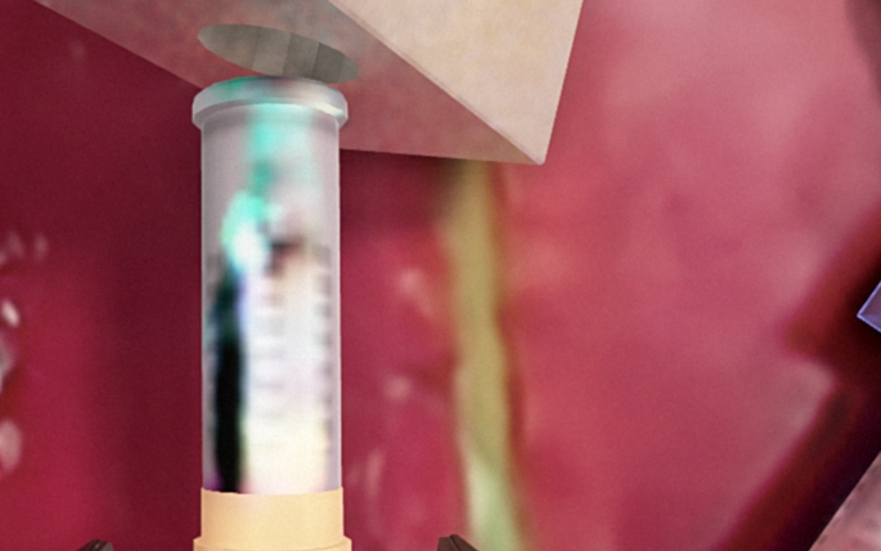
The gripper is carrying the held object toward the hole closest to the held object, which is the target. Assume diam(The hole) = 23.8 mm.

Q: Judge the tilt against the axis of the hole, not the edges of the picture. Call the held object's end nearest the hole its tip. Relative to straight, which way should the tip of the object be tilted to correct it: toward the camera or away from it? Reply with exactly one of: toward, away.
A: toward

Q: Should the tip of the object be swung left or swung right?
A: It should be swung right.

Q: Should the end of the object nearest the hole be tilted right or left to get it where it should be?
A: right

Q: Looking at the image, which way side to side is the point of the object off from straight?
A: Left

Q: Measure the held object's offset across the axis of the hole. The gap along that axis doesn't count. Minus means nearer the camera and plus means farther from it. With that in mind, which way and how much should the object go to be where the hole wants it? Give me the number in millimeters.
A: -5.7 mm

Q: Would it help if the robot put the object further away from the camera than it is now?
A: No
